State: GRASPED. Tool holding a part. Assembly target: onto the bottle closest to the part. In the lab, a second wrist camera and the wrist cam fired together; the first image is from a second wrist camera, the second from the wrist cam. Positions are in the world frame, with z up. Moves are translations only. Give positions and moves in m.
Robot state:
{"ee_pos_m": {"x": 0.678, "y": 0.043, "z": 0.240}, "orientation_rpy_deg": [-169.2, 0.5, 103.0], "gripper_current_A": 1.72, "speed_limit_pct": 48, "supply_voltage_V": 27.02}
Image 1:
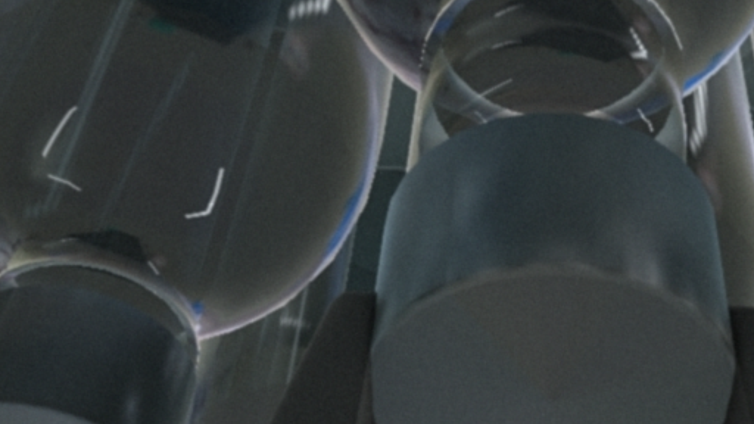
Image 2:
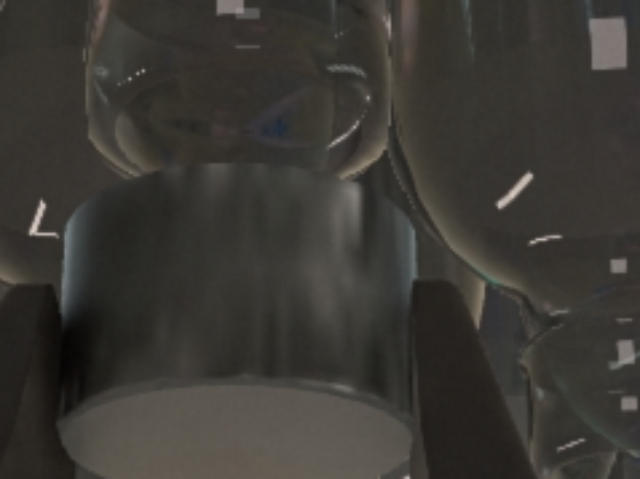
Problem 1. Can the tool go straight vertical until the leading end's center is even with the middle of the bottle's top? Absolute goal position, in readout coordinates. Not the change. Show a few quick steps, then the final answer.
Now at {"x": 0.678, "y": 0.043, "z": 0.240}
Move by {"x": 0.000, "y": 0.000, "z": -0.009}
x: 0.678 + 0.000 = 0.678
y: 0.043 + 0.000 = 0.043
z: 0.240 - 0.009 = 0.231
Answer: {"x": 0.678, "y": 0.043, "z": 0.231}

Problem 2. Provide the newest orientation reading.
[-169.2, 0.5, 103.0]

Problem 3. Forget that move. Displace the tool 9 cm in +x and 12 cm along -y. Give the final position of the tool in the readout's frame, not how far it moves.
{"x": 0.768, "y": -0.077, "z": 0.240}
